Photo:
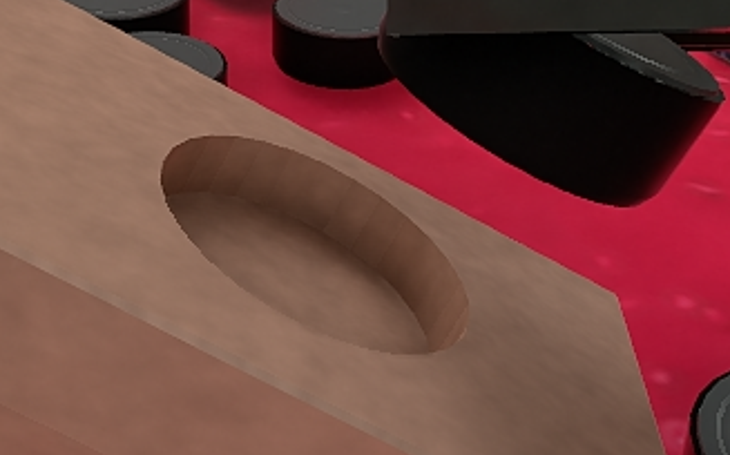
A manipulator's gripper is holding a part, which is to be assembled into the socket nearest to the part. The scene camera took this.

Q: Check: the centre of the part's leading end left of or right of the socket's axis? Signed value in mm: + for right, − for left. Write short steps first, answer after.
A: Leading end at [512, 114], socket at [321, 234]
Gap along the axis ≈ 20.6 mm
Pushed straight in, it lands at [418, 262]
Its miss has a component of 98.1 px right
Scale that way ≈ 9.02 px/mm
Offset = 98.1 / 9.02 = 10.9 mm
=> +10.9
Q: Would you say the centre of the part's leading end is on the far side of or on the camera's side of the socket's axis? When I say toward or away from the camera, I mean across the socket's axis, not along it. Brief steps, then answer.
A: Leading end at [512, 114], socket at [321, 234]
Gap along the axis ≈ 20.6 mm
Pushed straight in, it lands at [418, 262]
Its miss has a component of 27.1 px away from the camera
Scale that way ≈ 3.8 px/mm
Offset = 27.1 / 3.8 = 7.1 mm
=> Far side
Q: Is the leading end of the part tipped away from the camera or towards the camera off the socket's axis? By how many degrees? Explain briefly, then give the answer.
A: If it were straight, the part would be seen about 76° from end-on
It's seen about 75° from end-on
Its rear end leans 76 - 75 = 1° towards the camera, so its leading end points away from the camera
=> Away, 1°
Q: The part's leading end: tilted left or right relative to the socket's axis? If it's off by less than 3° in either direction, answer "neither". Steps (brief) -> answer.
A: Leading end at [512, 114]
10 mm back along its center line: [561, 35]
If it were straight, that would be at [561, 35]
The difference has a component of 0.4 px left
At about 9.57 px/mm, that's 0.4 / 9.57 = 0.0 mm
Its rear end leans asin(0.0 / 10) = 0° that way
=> neither
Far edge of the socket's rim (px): [360, 182]
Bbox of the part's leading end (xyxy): [372, 29, 650, 211]
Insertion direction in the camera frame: [-0.48, 0.82, 0.31]
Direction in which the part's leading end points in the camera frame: [-0.47, 0.82, 0.31]
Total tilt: 0°
